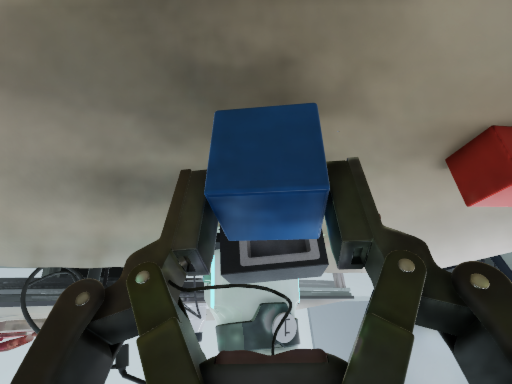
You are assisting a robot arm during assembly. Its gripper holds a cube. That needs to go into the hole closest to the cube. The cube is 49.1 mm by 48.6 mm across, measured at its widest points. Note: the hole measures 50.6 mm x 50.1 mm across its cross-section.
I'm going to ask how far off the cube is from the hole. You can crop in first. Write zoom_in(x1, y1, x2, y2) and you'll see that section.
zoom_in(160, 80, 390, 310)
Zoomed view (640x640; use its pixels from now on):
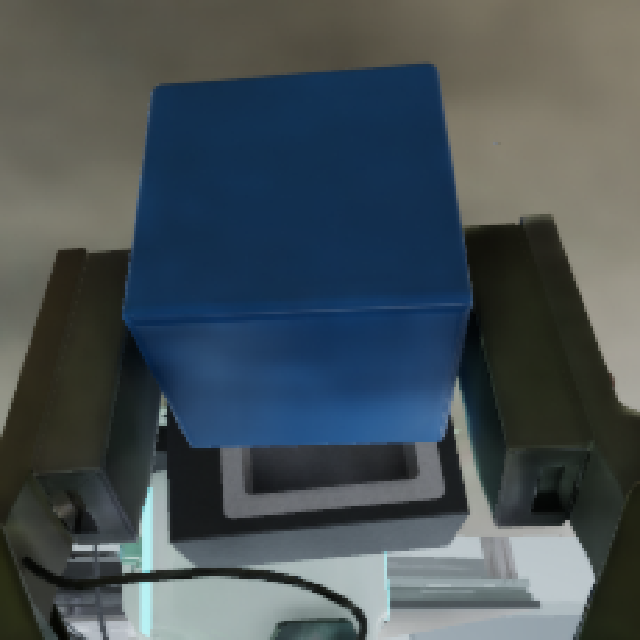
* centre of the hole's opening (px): (322, 404)
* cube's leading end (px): (312, 338)
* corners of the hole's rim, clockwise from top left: (233, 338), (393, 320), (420, 478), (244, 495)
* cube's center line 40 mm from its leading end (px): (297, 216)
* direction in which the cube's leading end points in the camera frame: [0.11, 0.53, 0.84]
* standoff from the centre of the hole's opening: 75.3 mm
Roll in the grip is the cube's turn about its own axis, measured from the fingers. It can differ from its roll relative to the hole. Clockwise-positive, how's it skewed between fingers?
+2°
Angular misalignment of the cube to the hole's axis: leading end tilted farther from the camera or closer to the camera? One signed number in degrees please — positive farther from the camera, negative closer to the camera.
-5
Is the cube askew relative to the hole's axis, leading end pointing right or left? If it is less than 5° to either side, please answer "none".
none
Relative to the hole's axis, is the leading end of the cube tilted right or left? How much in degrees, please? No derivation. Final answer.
right, 1°
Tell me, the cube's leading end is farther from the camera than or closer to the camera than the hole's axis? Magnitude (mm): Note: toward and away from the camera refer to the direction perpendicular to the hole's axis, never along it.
closer, 12.5 mm
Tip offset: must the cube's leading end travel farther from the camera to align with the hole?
yes
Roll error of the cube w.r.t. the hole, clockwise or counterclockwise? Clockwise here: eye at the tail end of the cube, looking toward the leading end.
clockwise
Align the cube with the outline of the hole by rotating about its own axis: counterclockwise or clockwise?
counterclockwise
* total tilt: 6°
